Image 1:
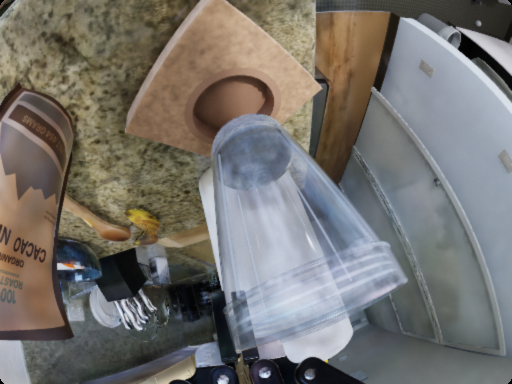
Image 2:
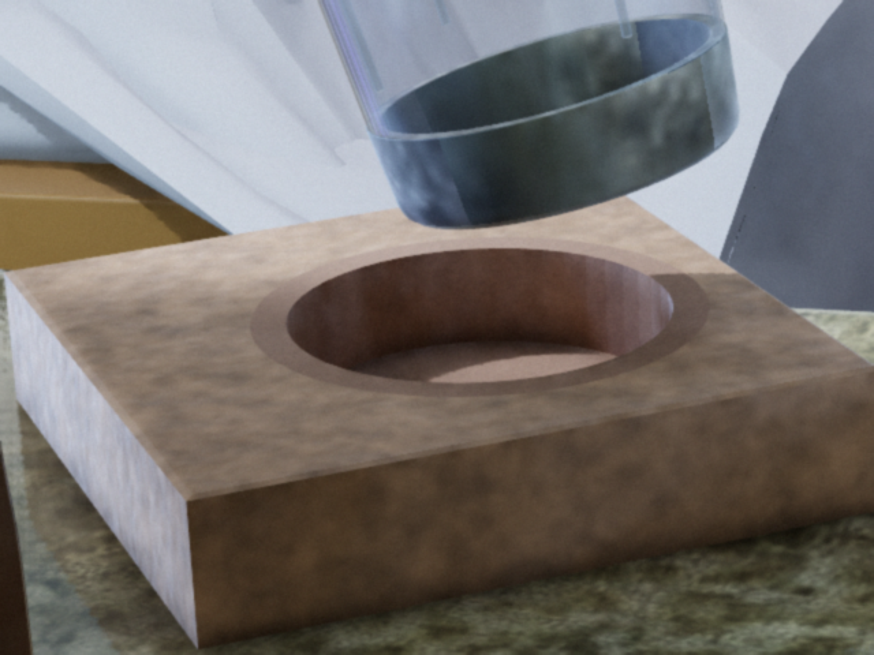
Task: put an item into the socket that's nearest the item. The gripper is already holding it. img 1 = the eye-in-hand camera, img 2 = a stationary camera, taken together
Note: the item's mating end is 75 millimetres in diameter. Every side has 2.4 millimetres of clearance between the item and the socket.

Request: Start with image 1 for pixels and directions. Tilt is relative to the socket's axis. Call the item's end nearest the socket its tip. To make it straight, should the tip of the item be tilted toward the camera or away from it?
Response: The tip should be tilted 14° toward the camera.
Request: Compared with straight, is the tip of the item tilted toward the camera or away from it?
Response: The tip is tilted 14° away from the camera.
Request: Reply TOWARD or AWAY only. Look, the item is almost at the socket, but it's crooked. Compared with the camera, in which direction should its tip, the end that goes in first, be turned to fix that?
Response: TOWARD
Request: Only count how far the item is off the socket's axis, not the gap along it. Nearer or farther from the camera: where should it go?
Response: nearer
